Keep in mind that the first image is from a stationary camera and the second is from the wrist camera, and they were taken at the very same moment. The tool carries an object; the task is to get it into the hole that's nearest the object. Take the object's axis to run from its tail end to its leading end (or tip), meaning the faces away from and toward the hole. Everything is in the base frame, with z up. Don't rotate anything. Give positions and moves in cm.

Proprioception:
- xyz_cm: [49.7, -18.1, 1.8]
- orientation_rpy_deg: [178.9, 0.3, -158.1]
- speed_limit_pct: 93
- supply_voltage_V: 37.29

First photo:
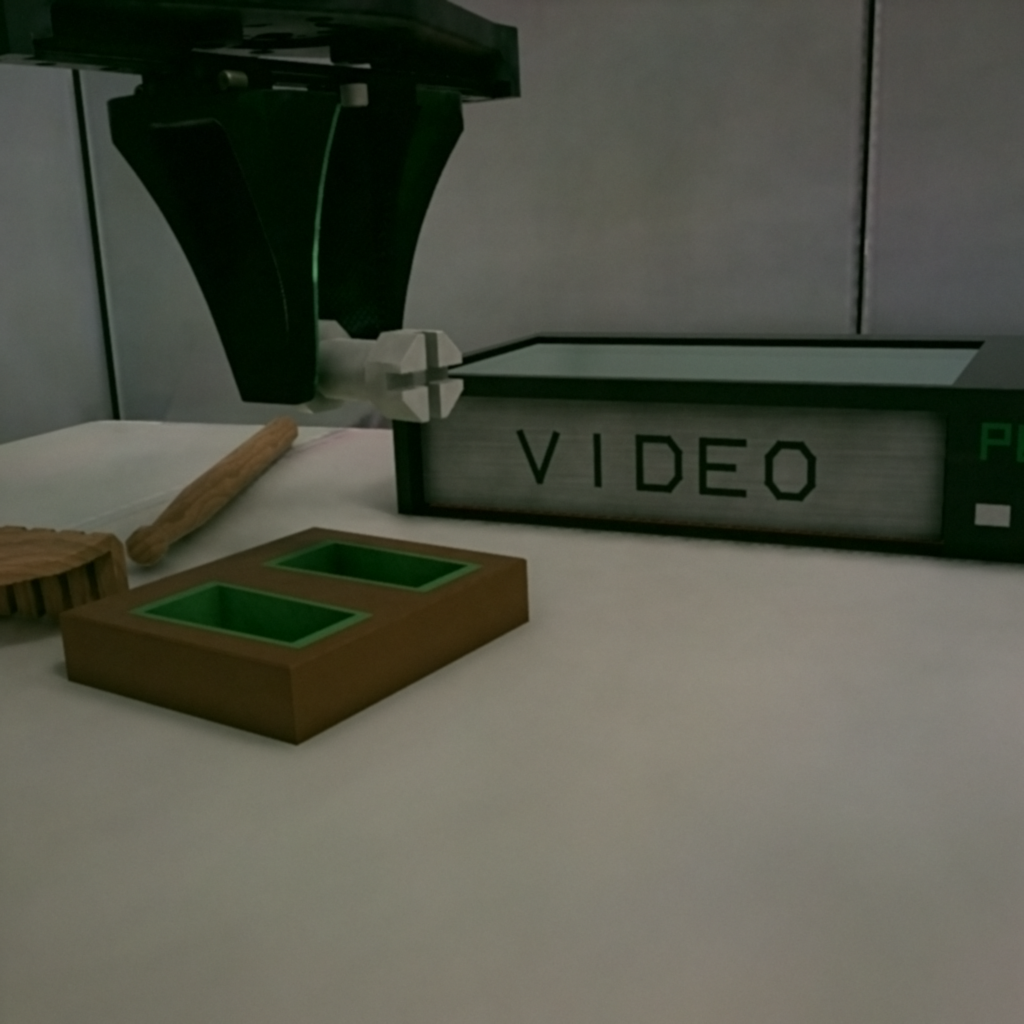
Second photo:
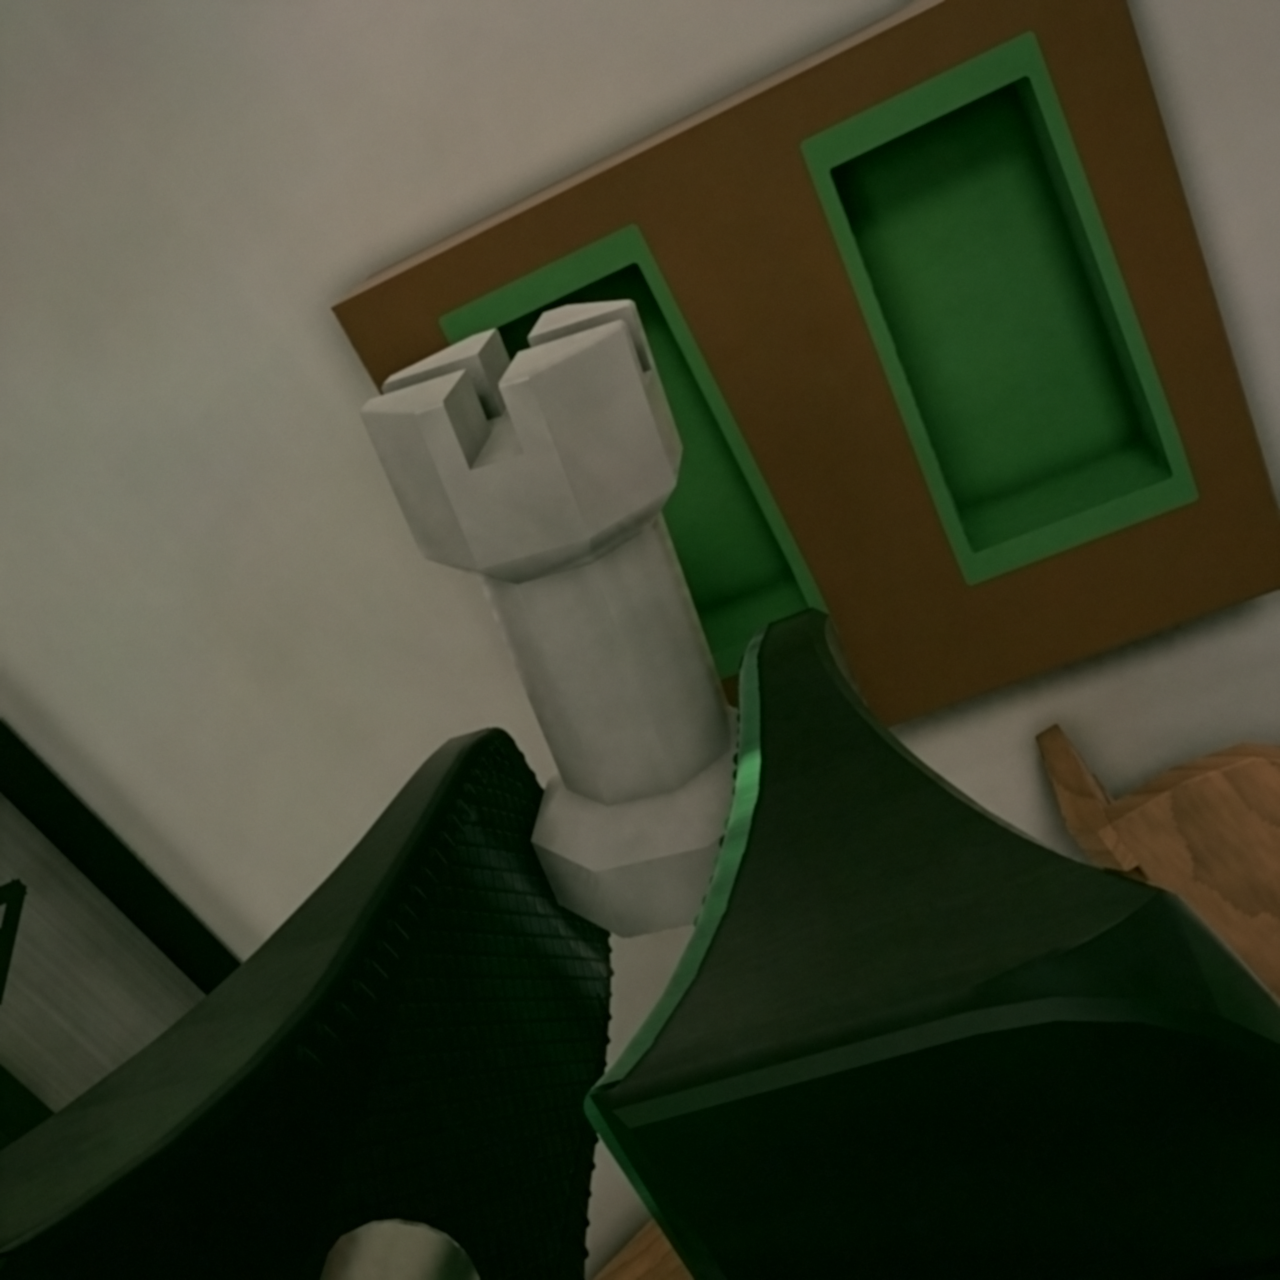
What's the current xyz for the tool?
[49.7, -18.1, 1.8]
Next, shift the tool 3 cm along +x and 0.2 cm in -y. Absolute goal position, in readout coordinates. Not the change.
[52.7, -18.3, 1.8]
